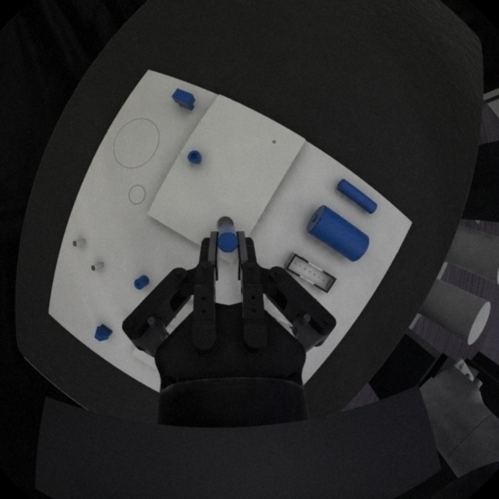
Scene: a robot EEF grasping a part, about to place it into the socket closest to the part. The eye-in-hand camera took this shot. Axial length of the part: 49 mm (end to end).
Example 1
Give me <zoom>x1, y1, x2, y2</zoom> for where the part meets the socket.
<zoom>180, 190, 280, 290</zoom>
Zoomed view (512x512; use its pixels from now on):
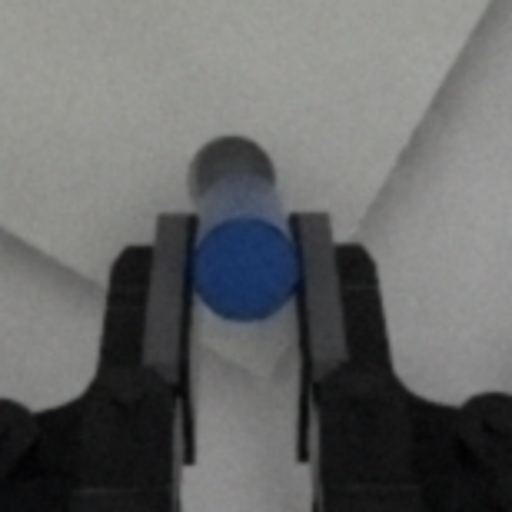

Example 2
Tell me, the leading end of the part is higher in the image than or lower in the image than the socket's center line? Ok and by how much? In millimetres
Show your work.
Leading end at x=241, y=214, socket at x=230, y=180
Gap along the axis ≈ 4.4 mm
Pushed straight in, it lands at x=243, y=212
Its miss has a component of 32.4 px down in the image
Scale that way ≈ 5.2 px/mm
Offset = 32.4 / 5.2 = 6.2 mm
Answer: Lower, 6.2 mm

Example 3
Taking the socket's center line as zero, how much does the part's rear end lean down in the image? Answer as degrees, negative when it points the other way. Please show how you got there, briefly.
Leading end at x=241, y=214
30 mm back along its center line: x=243, y=246
If it were straight, that would be at x=224, y=228
The difference has a component of 17.8 px down in the image
At about 6.1 px/mm, that's 17.8 / 6.1 = 2.9 mm
Its rear end leans asin(2.9 / 30) = 6° that way, so its leading end points up in the image
Answer: 6

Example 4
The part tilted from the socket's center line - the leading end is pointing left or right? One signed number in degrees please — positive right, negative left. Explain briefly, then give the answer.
Leading end at x=241, y=214
30 mm back along its center line: x=243, y=246
If it were straight, that would be at x=224, y=228
The difference has a component of 18.8 px right
At about 6.09 px/mm, that's 18.8 / 6.09 = 3.1 mm
Its rear end leans asin(3.1 / 30) = 6° that way, so its leading end points left
Answer: -6

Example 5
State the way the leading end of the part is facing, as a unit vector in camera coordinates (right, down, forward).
[-0.11, -0.25, 0.96]

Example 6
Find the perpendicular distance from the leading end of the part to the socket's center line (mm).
6.7 mm
